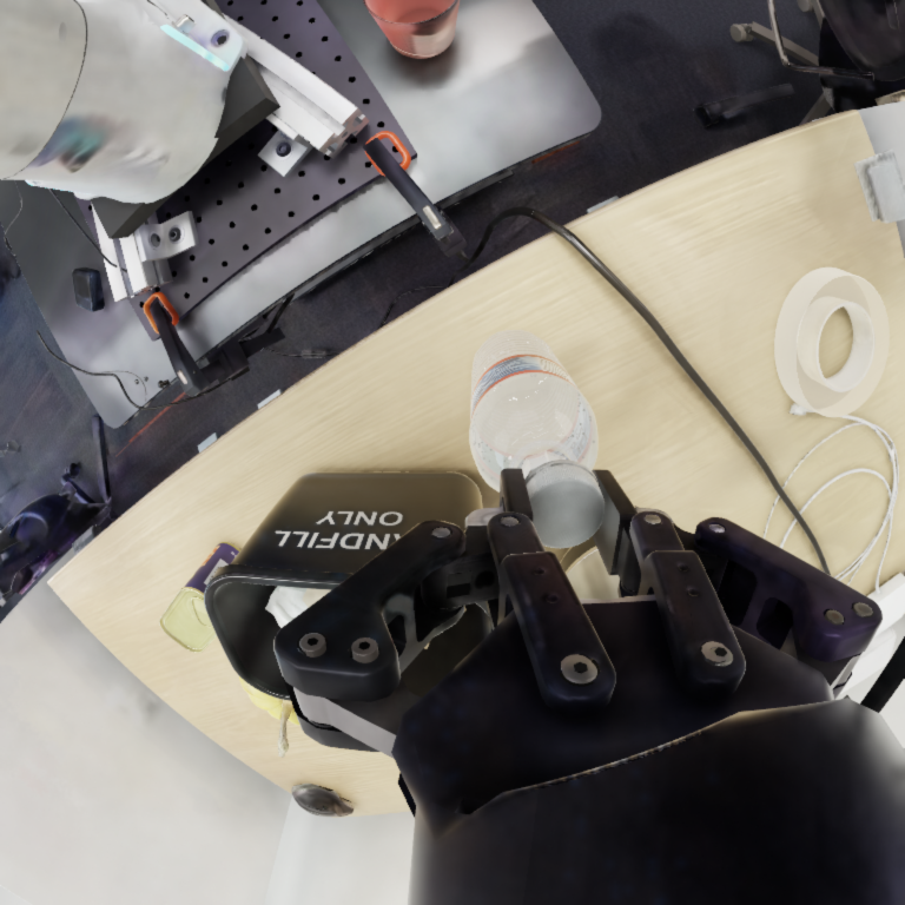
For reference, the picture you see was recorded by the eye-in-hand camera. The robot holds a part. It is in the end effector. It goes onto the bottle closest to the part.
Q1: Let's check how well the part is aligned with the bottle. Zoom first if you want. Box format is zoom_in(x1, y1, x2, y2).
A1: zoom_in(450, 360, 670, 580)
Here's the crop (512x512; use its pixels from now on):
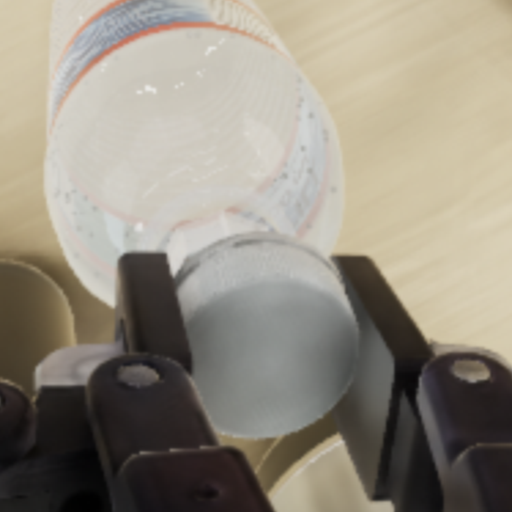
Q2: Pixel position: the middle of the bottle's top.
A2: (225, 291)
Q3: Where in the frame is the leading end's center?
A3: (253, 318)
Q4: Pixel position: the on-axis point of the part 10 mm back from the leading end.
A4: (264, 354)
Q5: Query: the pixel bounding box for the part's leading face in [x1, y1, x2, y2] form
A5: [157, 230, 346, 398]
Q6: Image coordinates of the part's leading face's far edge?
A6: (274, 394)
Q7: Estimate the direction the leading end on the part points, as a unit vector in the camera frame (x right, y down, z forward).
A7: [0.04, -0.42, 0.91]
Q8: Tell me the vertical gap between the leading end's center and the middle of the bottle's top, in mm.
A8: 28 mm
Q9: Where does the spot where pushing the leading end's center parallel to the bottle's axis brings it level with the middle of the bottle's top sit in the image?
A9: (227, 234)
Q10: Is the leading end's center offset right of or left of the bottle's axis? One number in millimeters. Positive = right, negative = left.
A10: +3
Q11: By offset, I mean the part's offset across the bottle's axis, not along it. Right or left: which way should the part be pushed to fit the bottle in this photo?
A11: It should be pushed to the left.
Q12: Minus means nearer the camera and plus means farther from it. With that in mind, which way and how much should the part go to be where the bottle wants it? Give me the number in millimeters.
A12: +11 mm
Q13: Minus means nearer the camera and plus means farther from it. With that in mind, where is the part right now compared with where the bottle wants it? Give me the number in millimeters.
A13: -11 mm
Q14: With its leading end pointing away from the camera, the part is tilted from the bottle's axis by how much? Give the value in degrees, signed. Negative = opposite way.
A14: 0
